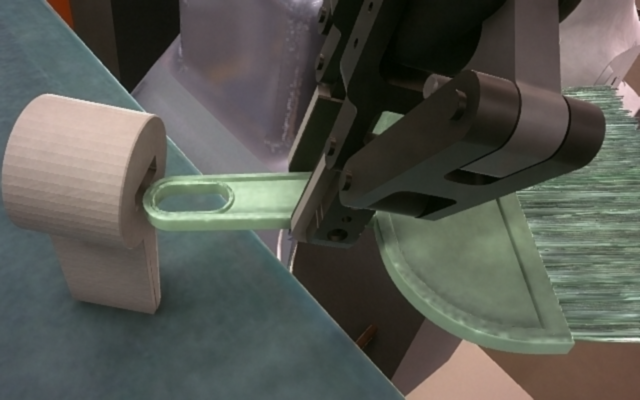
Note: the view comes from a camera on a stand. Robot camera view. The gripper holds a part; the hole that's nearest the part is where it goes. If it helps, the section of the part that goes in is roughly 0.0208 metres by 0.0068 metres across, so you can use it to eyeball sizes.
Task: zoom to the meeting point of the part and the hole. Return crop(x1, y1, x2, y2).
crop(30, 40, 320, 330)
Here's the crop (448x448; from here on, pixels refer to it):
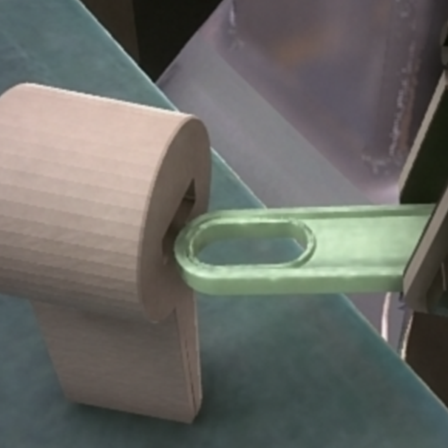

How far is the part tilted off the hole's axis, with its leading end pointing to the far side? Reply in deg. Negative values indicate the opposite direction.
-1.6

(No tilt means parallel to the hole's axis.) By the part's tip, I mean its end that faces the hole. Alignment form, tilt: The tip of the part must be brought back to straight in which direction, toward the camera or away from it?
The tip must be brought back 1.6° away from the camera.

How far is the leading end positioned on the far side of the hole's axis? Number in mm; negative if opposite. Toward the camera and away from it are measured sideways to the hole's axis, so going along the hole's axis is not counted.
-8.1

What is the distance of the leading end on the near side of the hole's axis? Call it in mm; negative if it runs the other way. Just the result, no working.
8.1

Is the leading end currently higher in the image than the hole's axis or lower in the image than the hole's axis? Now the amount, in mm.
Lower, 7.4 mm

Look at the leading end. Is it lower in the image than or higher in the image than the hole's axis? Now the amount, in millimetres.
Lower, 7.4 mm

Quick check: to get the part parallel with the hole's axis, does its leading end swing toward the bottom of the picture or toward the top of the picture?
Up

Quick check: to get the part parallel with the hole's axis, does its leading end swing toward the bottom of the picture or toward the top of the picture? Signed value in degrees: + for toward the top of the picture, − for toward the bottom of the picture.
12.3

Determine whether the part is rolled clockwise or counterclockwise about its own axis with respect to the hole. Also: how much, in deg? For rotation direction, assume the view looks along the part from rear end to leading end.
Counterclockwise, 2.5°
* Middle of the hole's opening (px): [179, 220]
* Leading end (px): [176, 252]
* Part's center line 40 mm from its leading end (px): [357, 248]
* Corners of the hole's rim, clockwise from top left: [193, 175], [195, 200], [164, 266], [161, 241]
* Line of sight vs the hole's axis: 74.3°
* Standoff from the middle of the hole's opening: 3.1 mm
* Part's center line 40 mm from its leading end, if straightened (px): [354, 287]
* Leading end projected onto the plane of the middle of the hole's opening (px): [162, 250]
